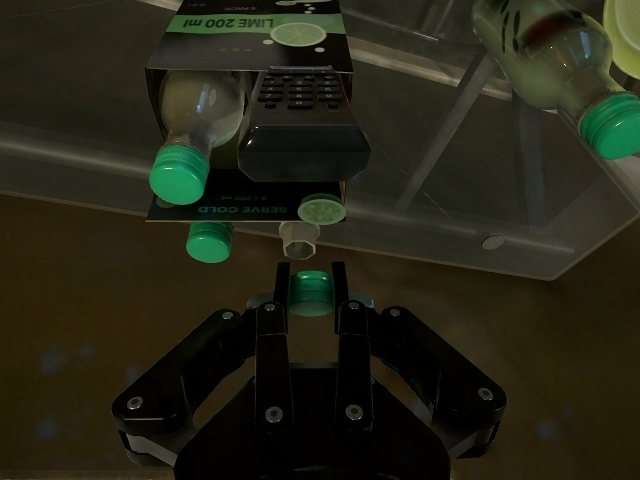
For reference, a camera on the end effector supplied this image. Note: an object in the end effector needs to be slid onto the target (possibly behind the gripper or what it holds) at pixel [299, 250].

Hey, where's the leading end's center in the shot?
(310, 280)

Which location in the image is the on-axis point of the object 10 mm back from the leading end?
(311, 297)

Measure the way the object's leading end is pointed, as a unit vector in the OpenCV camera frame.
[-0.02, -0.85, 0.52]

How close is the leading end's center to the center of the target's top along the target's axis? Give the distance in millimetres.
24 mm

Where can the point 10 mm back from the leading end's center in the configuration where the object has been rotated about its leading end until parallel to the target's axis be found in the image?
(311, 296)

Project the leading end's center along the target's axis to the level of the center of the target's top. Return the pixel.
(310, 246)

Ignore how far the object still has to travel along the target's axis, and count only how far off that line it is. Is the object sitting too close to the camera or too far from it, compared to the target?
Too close

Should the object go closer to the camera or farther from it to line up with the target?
Farther

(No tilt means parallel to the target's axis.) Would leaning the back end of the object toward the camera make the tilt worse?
No
